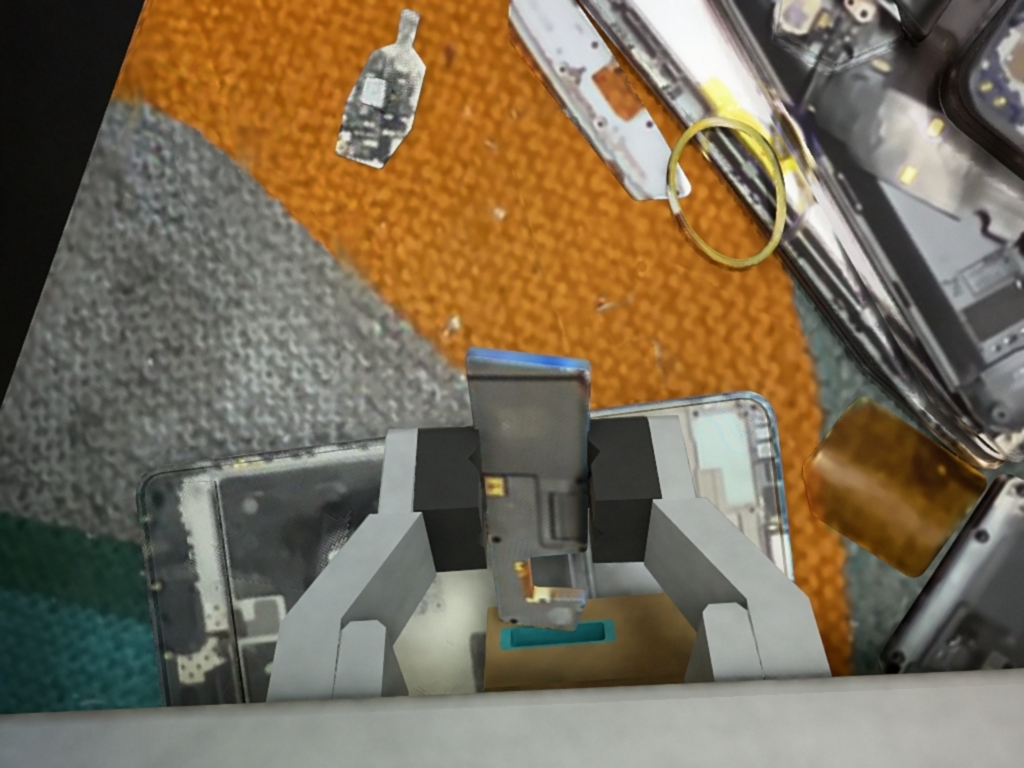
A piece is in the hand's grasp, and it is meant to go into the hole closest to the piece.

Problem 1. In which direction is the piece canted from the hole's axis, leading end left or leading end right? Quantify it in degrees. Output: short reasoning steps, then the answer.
Leading end at (540, 624)
50 mm back along its center line: (534, 437)
If it were straight, that would be at (504, 422)
The difference has a component of 27.3 px right
At about 6.25 px/mm, that's 27.3 / 6.25 = 4.4 mm
Its rear end leans asin(4.4 / 50) = 5° that way, so its leading end points left
=> 5° left

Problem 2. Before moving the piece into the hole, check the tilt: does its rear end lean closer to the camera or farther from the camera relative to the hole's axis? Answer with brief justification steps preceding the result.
If it were straight, the piece would be seen about 40° from end-on
It's seen about 34° from end-on
Its rear end leans 40 - 34 = 6° closer to the camera, so its leading end points farther from the camera
=> Closer

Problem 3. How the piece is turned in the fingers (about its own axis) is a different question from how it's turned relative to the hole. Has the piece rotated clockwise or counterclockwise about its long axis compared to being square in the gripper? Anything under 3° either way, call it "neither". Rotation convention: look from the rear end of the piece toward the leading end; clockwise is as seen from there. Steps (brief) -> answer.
Across its leading end, its midline runs from (503, 621) to (577, 626)
Square in the fingers, that would run from (503, 625) to (577, 622)
So it's rolled about 7° clockwise
=> Clockwise

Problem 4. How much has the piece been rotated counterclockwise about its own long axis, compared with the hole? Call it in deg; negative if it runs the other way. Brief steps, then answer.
Across its leading end, its midline runs from (503, 621) to (577, 626)
Matched to the hole, that would run from (503, 624) to (577, 623)
So it's rolled about 5° clockwise
=> -5

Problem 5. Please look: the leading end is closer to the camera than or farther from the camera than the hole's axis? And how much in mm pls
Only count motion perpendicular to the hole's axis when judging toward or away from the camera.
0.4 mm farther

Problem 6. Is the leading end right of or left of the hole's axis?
Left

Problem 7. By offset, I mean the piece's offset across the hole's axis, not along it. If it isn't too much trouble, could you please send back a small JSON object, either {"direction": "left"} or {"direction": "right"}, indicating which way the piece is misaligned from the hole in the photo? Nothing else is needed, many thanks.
{"direction": "left"}

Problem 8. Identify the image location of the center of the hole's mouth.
(557, 634)

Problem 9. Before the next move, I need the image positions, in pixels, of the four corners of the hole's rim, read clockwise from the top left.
(510, 629), (603, 622), (605, 640), (510, 647)

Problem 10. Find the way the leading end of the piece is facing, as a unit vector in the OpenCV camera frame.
[0.04, 0.77, 0.63]

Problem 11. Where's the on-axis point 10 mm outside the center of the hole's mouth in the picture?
(551, 600)

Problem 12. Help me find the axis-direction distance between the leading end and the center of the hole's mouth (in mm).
3.4

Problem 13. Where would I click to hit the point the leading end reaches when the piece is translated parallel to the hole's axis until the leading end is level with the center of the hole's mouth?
(542, 635)
